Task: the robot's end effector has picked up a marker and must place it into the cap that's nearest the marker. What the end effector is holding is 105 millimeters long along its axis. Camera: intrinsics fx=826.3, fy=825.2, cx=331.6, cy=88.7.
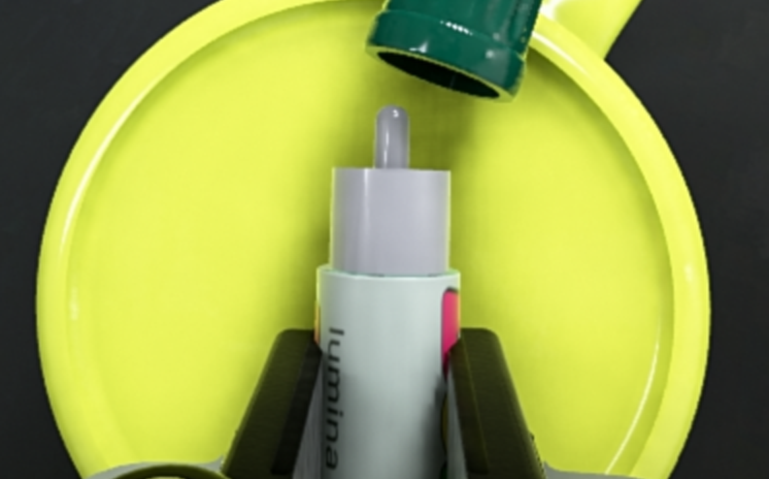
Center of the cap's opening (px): (437, 75)
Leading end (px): (392, 104)
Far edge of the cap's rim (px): (433, 83)
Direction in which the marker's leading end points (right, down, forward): [0.02, -0.99, 0.11]
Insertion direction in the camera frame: [0.35, -0.93, 0.10]
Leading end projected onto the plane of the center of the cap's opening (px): (406, 65)
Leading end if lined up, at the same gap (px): (423, 114)
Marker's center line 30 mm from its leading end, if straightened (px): (302, 353)
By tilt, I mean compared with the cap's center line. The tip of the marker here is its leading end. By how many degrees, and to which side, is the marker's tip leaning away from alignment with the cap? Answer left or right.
18.8 degrees, left
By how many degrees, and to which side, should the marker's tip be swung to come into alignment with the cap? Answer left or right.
18.8 degrees, right
